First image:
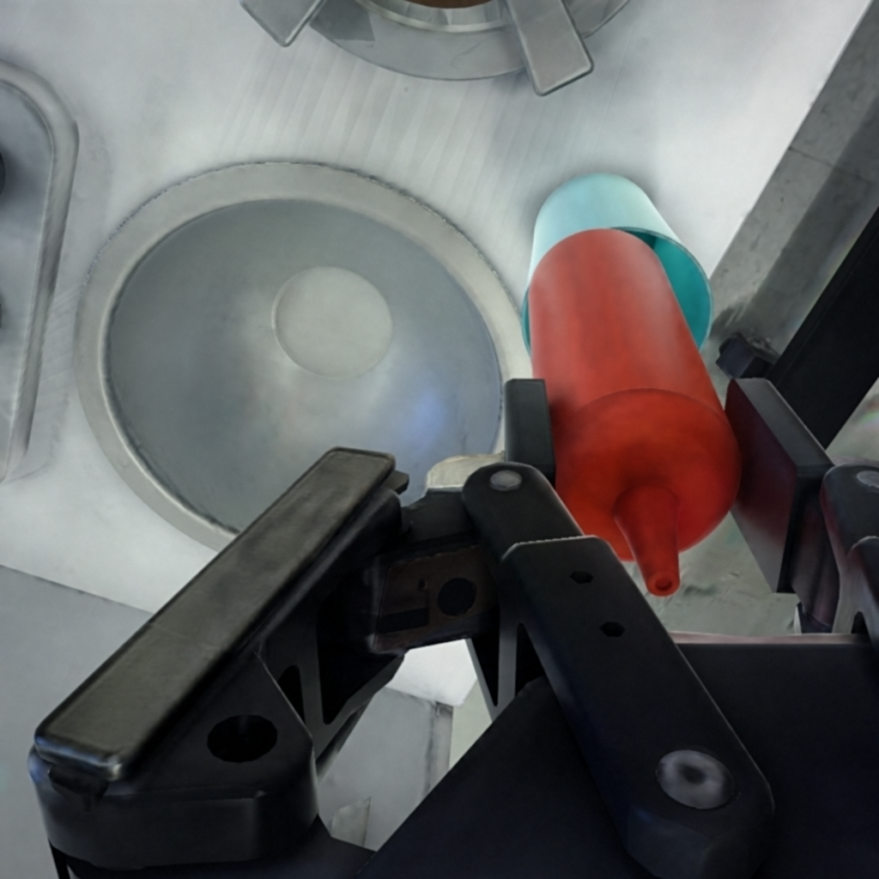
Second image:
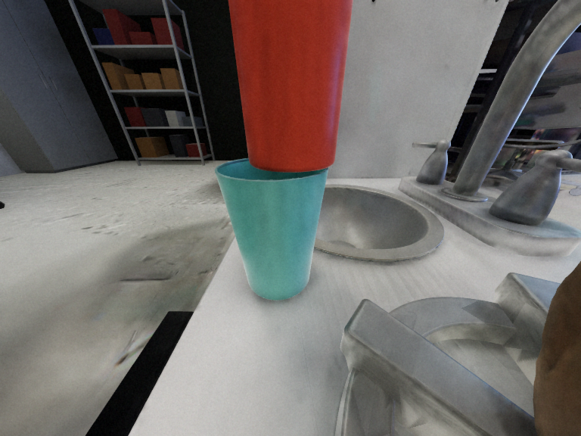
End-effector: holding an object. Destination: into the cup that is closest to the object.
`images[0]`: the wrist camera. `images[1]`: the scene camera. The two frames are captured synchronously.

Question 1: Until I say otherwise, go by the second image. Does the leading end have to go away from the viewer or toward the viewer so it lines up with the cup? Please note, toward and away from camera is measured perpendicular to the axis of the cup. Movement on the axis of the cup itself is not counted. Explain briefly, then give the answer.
The second image: leading end at [291, 163], cup at [273, 164]
The first image: leading end at [596, 292], cup at [616, 319]
Let g be the gap along the axis, d the offset away from the second image's camera, and s the offset to the right in the second image
s ≈ 8.0 mm
In the second image it looks 0.5 mm out along the axis: 0.98 g + 0.2 d - 0.01 s = 0.5
In the first image it looks -7.8 mm out along the axis: 0.42 g + 0.74 d - 0.52 s = -7.8
Solving: g = 1.8 mm, d = -5.9 mm
=> away

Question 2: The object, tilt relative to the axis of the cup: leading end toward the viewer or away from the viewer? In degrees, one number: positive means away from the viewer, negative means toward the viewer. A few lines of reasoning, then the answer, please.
If it were straight, the object would be seen about 79° from end-on
It's seen about 79° from end-on
Its rear end leans 79 - 79 = 0°
=> 0
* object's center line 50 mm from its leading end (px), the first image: [617, 386]
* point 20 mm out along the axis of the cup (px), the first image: [624, 353]
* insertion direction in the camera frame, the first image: [0.06, -0.52, 0.85]
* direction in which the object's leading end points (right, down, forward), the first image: [0.06, -0.52, 0.85]
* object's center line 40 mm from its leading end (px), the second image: [290, 25]
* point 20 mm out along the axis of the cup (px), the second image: [270, 112]
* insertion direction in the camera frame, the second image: [0.01, 0.88, 0.48]
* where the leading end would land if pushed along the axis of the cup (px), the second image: [291, 167]
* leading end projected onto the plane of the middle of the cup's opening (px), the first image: [596, 289]
